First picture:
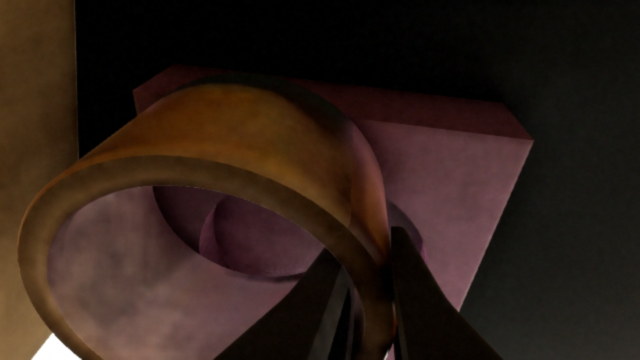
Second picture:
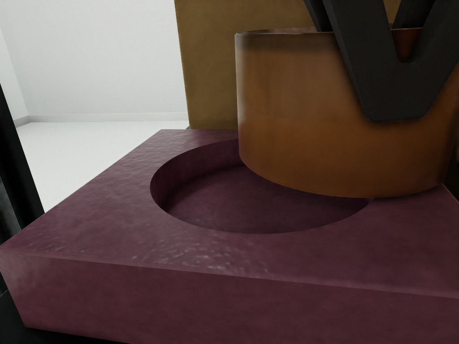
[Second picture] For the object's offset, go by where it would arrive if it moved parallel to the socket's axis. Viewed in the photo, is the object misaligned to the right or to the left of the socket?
Right
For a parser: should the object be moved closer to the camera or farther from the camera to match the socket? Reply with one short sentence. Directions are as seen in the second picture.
It should be moved closer to the camera.
